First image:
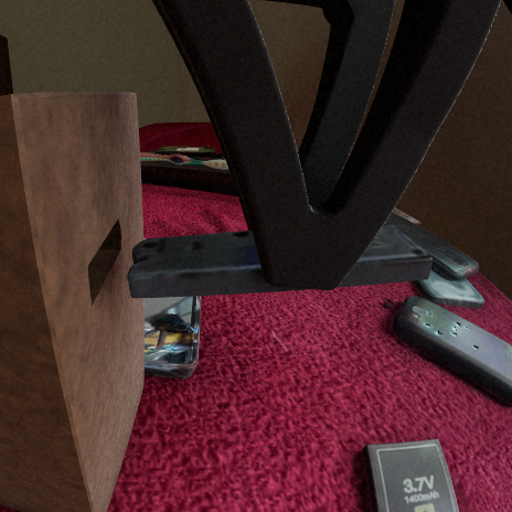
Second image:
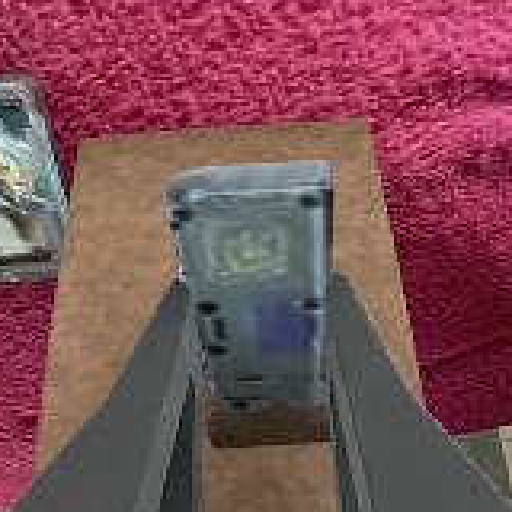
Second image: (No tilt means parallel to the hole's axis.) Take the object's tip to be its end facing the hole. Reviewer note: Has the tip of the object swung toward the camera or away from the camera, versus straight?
The tip has swung 7.9° away from the camera.

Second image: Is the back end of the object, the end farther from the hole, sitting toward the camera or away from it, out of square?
Toward the camera

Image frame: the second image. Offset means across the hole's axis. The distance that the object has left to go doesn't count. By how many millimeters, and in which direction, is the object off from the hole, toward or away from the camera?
2.4 mm away from the camera

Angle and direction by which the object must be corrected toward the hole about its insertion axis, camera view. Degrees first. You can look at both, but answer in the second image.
1.8° counterclockwise

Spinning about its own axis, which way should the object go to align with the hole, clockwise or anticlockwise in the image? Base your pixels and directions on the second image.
It should go anticlockwise.

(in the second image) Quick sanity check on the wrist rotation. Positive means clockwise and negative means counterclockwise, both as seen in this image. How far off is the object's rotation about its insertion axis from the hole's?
1.8°
